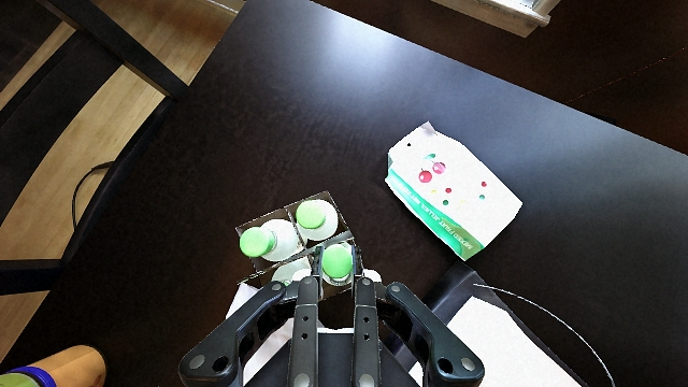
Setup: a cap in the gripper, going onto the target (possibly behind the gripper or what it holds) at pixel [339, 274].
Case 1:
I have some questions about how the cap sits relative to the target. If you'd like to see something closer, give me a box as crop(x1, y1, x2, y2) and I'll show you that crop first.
crop(270, 220, 380, 330)
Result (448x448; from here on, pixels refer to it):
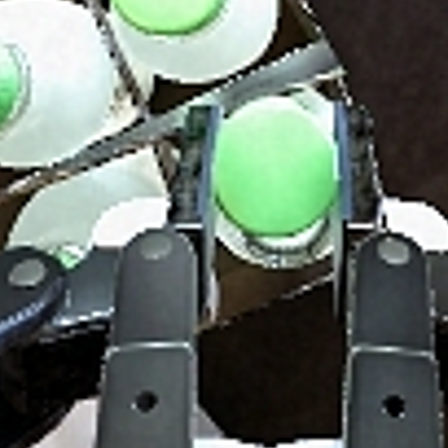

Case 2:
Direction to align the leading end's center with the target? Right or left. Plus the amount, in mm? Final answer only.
2.2 mm right

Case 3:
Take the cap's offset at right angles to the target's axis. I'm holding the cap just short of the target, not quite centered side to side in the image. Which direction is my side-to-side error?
Leftward.

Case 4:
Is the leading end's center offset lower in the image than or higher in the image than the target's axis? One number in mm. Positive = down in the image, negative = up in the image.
-12.3

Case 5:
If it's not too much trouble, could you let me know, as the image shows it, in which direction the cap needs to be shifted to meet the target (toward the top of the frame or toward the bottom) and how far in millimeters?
Toward the bottom of the frame, 12.3 mm

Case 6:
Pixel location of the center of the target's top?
(285, 219)

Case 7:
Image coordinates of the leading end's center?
(275, 160)

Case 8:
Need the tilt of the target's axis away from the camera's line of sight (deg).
10

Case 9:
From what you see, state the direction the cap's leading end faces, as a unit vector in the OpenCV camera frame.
[-0.03, 0.20, 0.98]

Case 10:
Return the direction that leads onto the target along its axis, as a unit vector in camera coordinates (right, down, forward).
[-0.03, 0.18, 0.98]

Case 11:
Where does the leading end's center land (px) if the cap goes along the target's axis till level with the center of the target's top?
(275, 158)

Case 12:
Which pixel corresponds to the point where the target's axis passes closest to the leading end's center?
(285, 222)

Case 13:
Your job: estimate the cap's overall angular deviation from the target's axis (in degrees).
1
